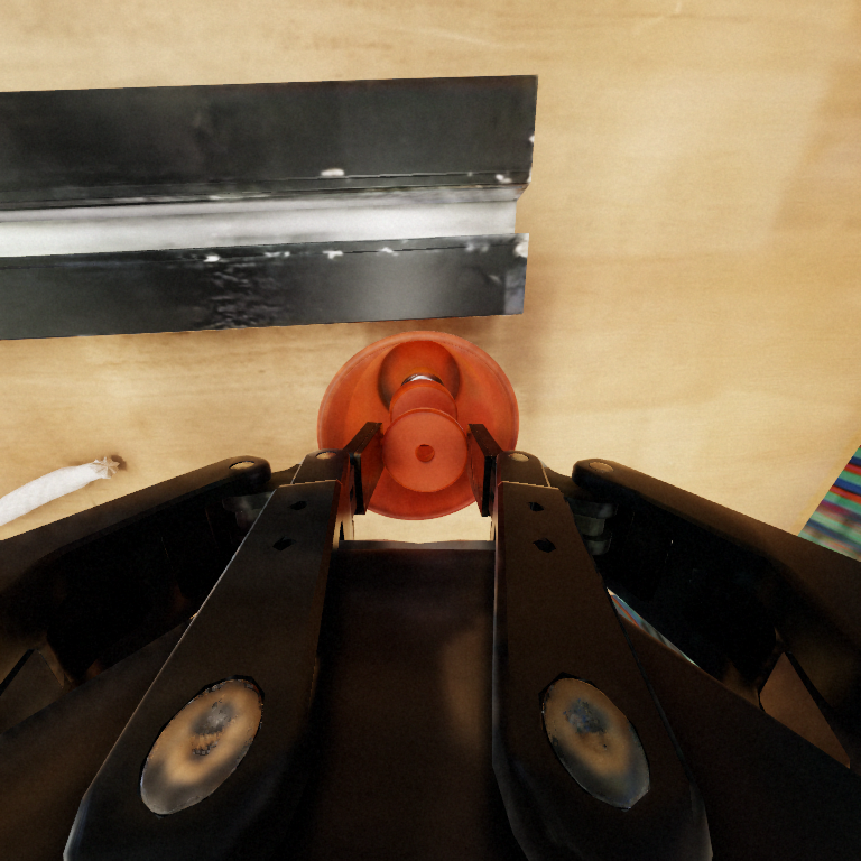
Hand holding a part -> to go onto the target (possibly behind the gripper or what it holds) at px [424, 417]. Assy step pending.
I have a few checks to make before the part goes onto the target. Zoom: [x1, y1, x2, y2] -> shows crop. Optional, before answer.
[330, 320, 490, 480]
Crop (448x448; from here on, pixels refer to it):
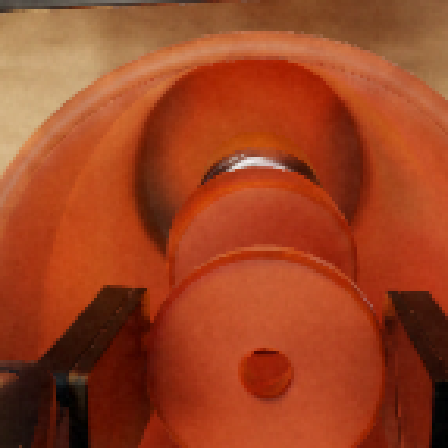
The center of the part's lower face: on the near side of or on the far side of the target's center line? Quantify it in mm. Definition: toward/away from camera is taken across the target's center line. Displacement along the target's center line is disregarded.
Far side, 4 mm
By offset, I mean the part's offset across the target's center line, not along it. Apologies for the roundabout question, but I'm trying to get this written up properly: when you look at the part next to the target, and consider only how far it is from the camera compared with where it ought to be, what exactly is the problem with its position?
It's too far from the camera
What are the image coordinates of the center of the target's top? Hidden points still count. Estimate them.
(263, 274)
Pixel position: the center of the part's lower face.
(269, 356)
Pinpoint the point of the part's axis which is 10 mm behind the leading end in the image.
(268, 379)
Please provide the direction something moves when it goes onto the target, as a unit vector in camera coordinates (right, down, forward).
[-0.05, -0.39, 0.92]
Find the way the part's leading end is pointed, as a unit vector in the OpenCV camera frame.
[0.00, -0.28, 0.96]
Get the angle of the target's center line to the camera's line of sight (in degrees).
21 degrees
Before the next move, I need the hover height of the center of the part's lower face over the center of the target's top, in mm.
27 mm
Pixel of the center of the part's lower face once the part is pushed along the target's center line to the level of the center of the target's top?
(264, 295)
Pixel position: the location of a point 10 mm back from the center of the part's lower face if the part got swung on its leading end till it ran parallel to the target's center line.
(271, 386)
